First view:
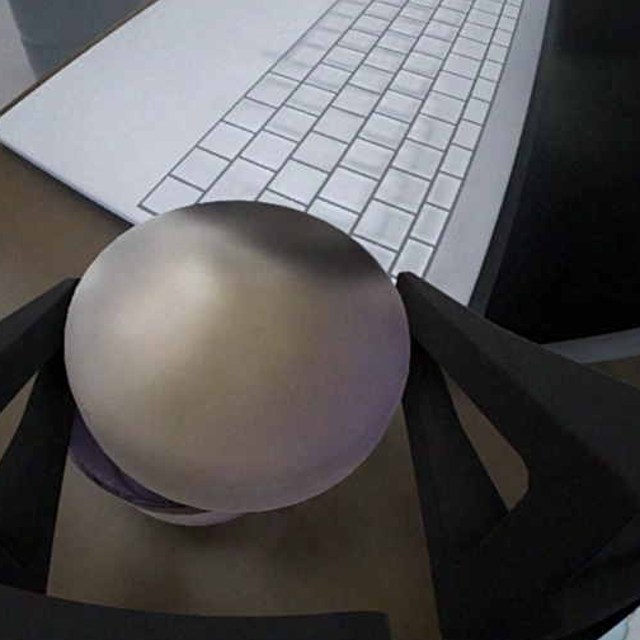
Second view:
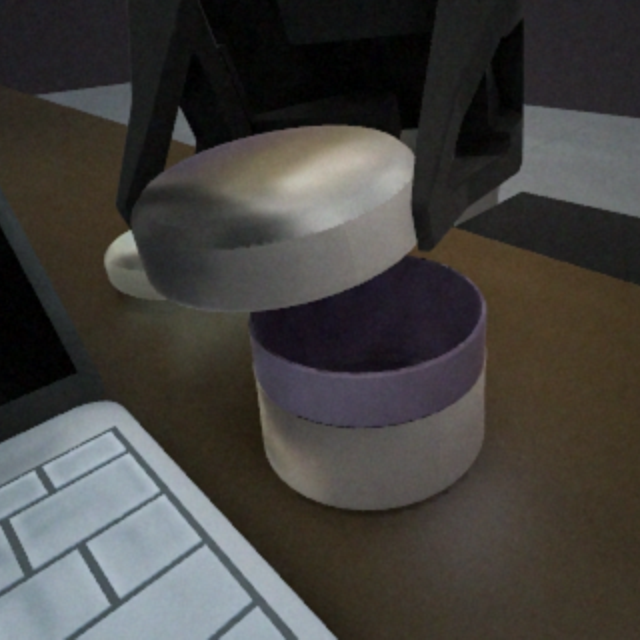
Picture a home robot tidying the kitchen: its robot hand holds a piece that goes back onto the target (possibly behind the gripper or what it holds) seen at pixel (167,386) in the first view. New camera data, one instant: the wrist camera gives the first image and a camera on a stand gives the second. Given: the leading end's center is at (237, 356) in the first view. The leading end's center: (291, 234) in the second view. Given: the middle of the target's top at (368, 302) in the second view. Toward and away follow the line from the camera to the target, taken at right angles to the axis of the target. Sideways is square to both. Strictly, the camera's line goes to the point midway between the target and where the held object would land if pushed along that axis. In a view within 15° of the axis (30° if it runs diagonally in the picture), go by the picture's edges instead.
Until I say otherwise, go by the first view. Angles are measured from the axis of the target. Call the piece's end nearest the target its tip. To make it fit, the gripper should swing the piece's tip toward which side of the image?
Right
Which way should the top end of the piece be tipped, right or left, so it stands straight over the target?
It should be tipped left.
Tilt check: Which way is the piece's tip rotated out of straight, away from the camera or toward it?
The tip is rotated 4° toward the camera.
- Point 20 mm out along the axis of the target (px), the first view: (149, 357)
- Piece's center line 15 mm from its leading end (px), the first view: (237, 320)
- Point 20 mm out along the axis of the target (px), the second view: (364, 234)
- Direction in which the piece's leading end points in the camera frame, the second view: [0.12, 0.83, 0.54]
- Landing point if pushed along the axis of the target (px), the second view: (299, 298)
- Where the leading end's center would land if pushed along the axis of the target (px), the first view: (244, 384)
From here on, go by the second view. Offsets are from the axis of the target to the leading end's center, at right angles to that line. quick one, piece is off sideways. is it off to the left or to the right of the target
to the left
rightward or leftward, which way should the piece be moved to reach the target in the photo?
rightward
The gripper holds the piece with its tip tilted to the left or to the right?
The tip is tilted to the right.
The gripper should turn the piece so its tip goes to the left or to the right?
So the tip goes to the left.
